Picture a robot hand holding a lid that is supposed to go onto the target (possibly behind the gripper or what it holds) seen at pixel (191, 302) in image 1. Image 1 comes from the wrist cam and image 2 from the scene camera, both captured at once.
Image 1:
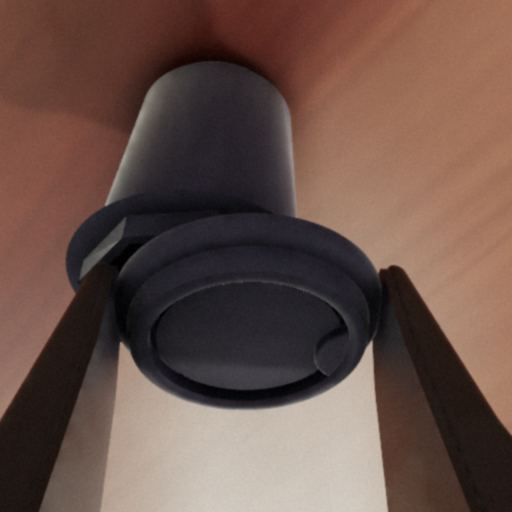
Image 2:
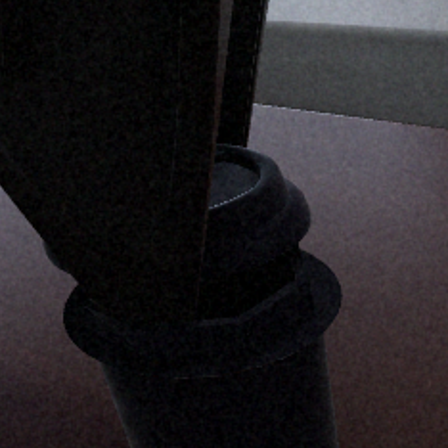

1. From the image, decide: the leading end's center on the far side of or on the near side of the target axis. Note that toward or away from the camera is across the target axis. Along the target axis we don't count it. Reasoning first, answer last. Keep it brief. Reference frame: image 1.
Image 1: leading end at [249, 302], target at [191, 302]
Image 2: leading end at [172, 229], target at [188, 269]
Let g be the gap along the axis, d the offset away from image 1's camera, and s the offset to the right in image 1
s ≈ 7.8 mm
In image 1 it looks -0.9 mm out along the axis: 0.8 g + 0.61 d - 0.02 s = -0.9
In image 2 it looks -0.7 mm across the axis (right is positive): 0.94 d + 0.33 s = -0.7
Solving: g = 1.7 mm, d = -3.5 mm
Answer: near side
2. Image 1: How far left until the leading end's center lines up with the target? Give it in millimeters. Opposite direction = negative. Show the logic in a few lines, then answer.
Leading end at [249, 302], target at [191, 302]
Gap along the axis ≈ 1.7 mm
Pushed straight on, it lands at [250, 292]
Its miss has a component of 57.1 px right
Scale that way ≈ 7.34 px/mm
Offset = 57.1 / 7.34 = 7.8 mm
Answer: 7.8
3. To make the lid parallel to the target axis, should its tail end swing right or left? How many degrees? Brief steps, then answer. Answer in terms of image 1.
Leading end at [249, 302]
10 mm back along its center line: [249, 365]
If it were straight, that would be at [243, 365]
The difference has a component of 5.8 px right
At about 7.84 px/mm, that's 5.8 / 7.84 = 0.7 mm
Its tail end leans asin(0.7 / 10) = 4° that way, so its leading end points left
Answer: 4° left
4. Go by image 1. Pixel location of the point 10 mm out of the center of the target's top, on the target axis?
[183, 363]
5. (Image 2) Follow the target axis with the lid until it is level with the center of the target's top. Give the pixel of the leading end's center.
[175, 240]
